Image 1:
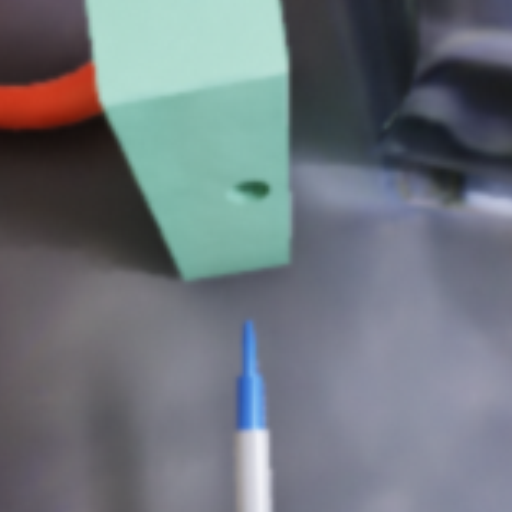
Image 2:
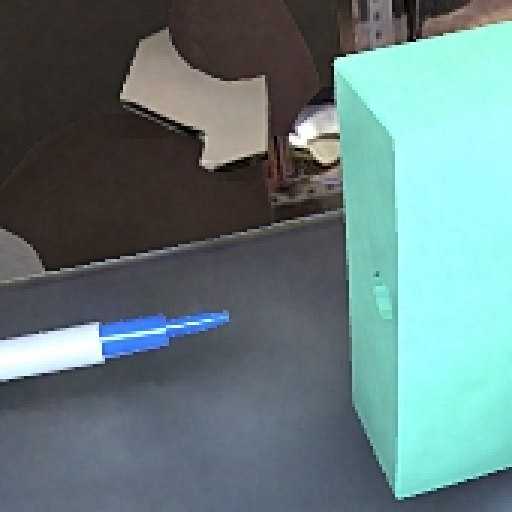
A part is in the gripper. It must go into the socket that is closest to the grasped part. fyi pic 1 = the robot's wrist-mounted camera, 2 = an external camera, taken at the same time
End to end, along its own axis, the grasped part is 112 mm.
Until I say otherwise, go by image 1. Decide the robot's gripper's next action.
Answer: Tilt the part's tail end 6° right and 4° toward the camera, pivoting on its leading end. Move the part 3.0 mm right. Then guide it straight in.
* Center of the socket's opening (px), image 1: (248, 192)
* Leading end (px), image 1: (248, 321)
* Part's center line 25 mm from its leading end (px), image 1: (252, 473)
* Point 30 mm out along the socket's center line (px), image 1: (273, 370)
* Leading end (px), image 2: (228, 316)
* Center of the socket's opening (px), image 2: (382, 296)
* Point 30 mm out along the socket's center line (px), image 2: (172, 345)
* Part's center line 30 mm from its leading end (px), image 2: (20, 357)
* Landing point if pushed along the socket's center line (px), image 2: (375, 282)
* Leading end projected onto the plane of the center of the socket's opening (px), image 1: (230, 194)
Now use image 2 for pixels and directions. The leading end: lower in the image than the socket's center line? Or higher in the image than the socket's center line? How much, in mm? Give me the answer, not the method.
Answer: Higher, 2.2 mm
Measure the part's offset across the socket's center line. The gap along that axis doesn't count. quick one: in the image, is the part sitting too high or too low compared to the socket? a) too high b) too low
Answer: a
